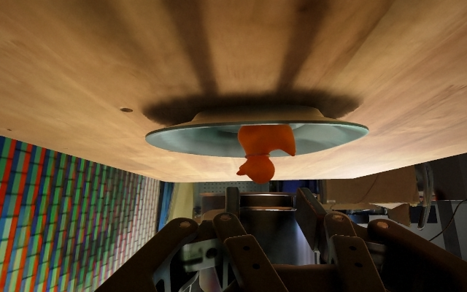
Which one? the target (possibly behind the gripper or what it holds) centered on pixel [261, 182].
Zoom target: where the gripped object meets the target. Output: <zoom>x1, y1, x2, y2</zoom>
<zoom>160, 92, 360, 292</zoom>
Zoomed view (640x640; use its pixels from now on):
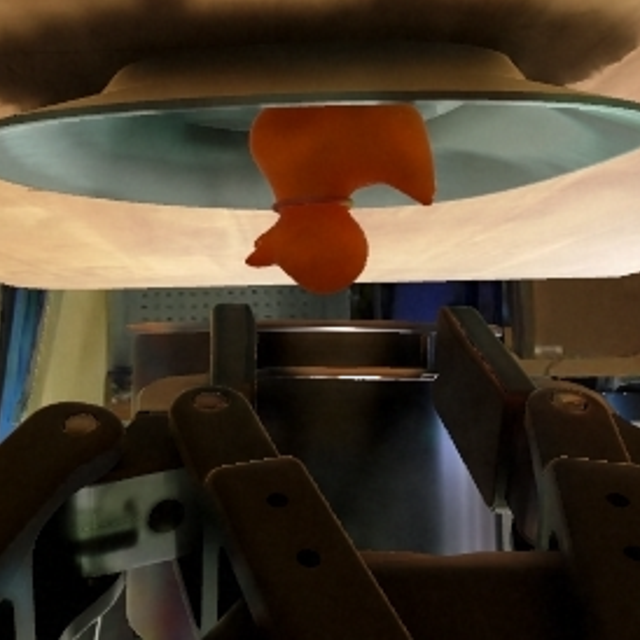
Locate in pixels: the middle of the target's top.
(325, 289)
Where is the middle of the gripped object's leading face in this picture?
(309, 327)
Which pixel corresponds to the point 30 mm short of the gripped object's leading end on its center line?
(311, 448)
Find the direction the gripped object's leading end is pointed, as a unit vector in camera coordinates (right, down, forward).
[0.00, -0.98, 0.22]
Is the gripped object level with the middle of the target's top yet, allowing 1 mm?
no
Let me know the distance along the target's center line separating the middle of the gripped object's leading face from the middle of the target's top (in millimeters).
9.6 mm
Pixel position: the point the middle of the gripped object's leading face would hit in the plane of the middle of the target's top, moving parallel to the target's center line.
(308, 290)
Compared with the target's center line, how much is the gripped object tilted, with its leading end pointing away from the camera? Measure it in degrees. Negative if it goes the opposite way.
0
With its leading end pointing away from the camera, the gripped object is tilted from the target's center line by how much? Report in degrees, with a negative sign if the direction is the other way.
0
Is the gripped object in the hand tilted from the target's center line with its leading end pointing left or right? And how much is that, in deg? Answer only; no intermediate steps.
right, 1 degree
